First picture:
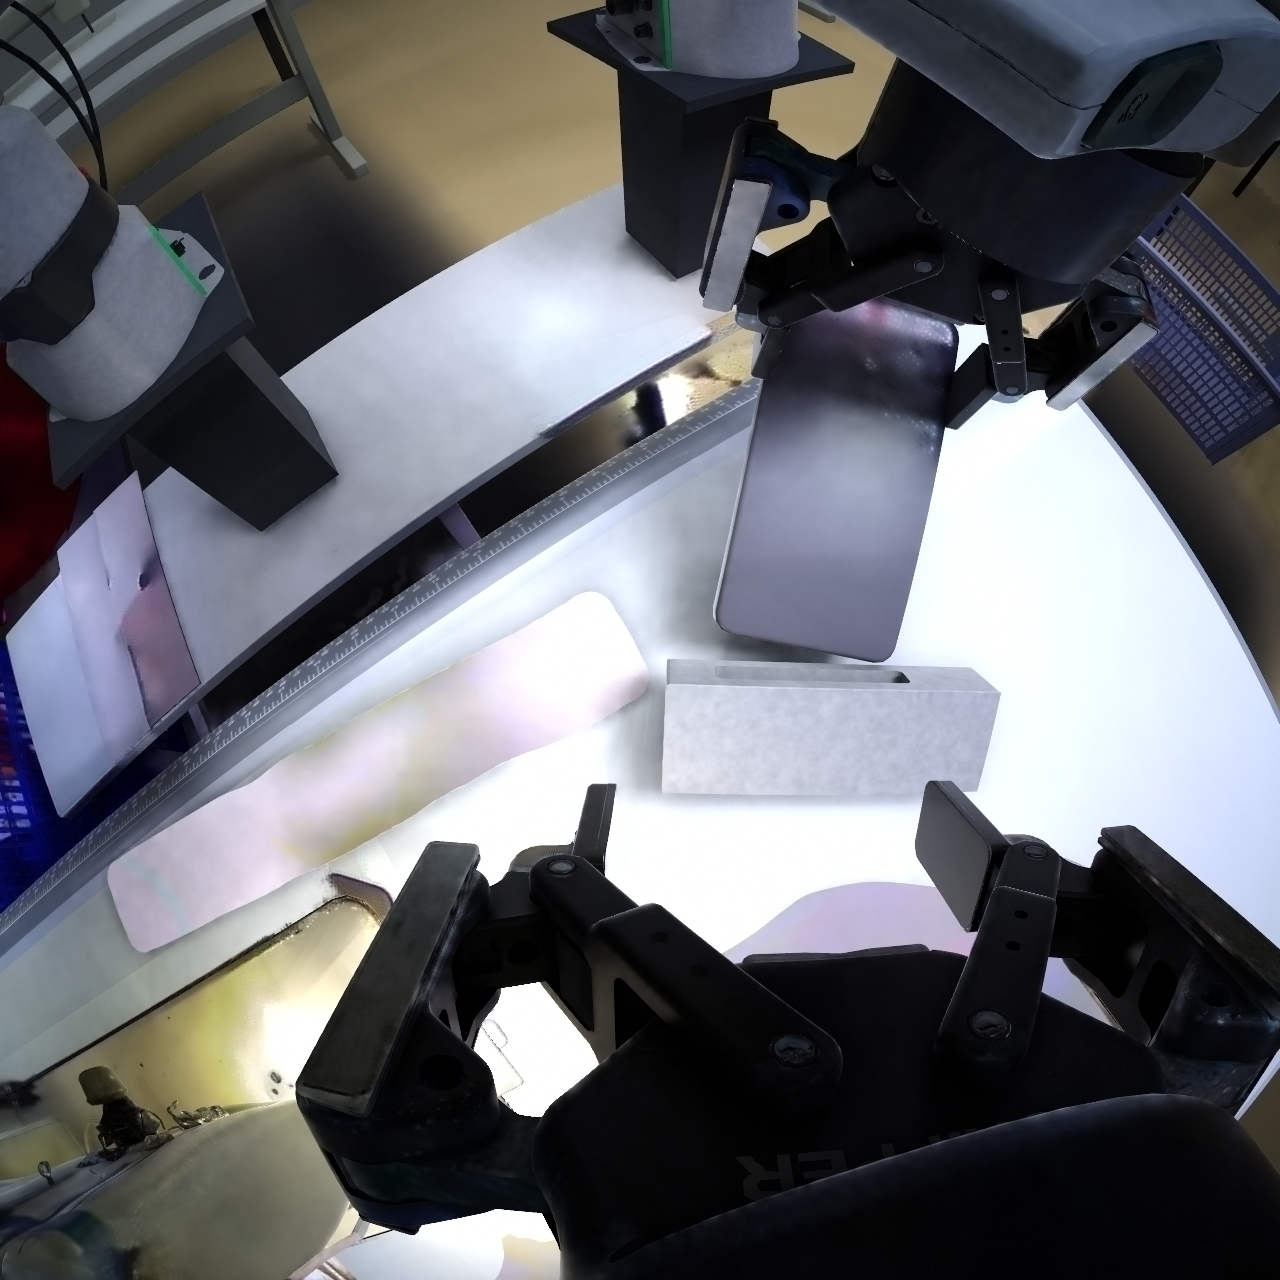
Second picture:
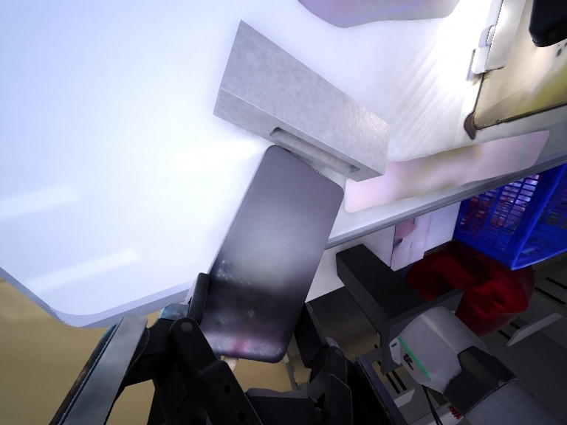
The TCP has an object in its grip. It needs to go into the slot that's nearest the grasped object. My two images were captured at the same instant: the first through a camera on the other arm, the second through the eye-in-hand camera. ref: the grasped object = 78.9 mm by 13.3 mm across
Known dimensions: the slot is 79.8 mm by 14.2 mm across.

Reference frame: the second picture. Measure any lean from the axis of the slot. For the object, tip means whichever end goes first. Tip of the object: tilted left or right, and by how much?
Right by 11°
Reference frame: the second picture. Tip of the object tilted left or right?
Right
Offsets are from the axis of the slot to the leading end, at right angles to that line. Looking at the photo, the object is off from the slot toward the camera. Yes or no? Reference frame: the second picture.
No
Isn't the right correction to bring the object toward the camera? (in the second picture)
Yes
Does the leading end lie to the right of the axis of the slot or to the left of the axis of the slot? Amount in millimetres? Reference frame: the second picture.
5.2 mm left
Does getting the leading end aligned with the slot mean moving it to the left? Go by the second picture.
no
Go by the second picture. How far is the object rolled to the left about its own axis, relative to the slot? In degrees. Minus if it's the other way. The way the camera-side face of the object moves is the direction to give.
+1
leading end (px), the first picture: (801, 646)
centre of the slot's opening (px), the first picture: (814, 674)
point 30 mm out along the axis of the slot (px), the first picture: (822, 601)
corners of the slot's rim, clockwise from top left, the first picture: (713, 665), (900, 670), (912, 683), (716, 678)
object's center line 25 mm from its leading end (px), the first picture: (815, 588)
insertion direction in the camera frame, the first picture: [-0.02, 0.95, 0.31]
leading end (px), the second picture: (309, 168)
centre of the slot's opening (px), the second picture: (318, 153)
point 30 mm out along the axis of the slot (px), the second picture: (311, 190)
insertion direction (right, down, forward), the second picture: [0.20, -0.96, 0.18]
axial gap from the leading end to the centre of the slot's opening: 6.8 mm
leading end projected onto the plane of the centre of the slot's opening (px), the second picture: (310, 161)
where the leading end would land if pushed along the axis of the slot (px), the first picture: (800, 662)
